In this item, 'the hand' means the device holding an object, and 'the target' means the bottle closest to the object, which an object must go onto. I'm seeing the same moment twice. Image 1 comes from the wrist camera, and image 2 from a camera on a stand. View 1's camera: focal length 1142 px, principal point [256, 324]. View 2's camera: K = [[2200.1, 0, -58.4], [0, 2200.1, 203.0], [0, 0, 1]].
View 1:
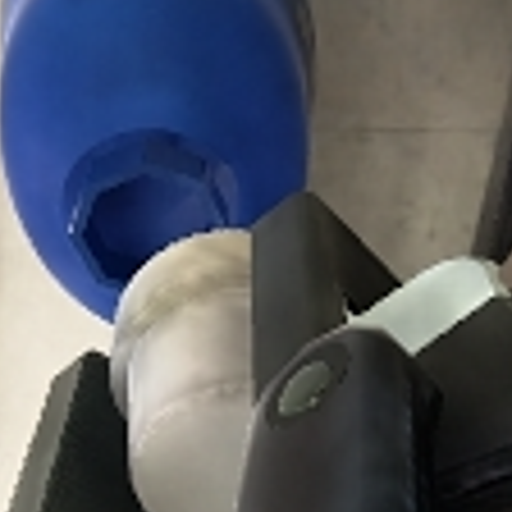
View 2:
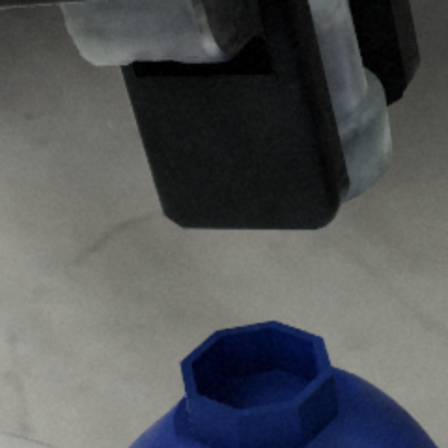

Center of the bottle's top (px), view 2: [255, 367]
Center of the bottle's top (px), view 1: [148, 234]
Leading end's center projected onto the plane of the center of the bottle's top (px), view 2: [314, 330]
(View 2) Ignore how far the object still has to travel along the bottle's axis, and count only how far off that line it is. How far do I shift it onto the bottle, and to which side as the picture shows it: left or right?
8.0 mm to the left
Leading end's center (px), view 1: [232, 332]
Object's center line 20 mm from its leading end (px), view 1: [237, 452]
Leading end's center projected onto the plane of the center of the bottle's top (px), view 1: [227, 219]
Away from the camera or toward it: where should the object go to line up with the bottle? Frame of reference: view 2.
Toward it
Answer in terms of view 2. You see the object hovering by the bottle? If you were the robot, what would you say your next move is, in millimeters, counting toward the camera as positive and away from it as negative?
+5.9 mm
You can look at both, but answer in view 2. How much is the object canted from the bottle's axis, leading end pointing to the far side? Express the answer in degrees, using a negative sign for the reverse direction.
-1
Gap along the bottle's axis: 24.8 mm
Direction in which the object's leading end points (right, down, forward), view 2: [0.21, 0.84, 0.51]
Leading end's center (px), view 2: [290, 166]
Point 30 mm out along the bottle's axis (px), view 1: [138, 378]
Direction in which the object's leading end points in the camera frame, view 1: [-0.04, -0.54, 0.84]
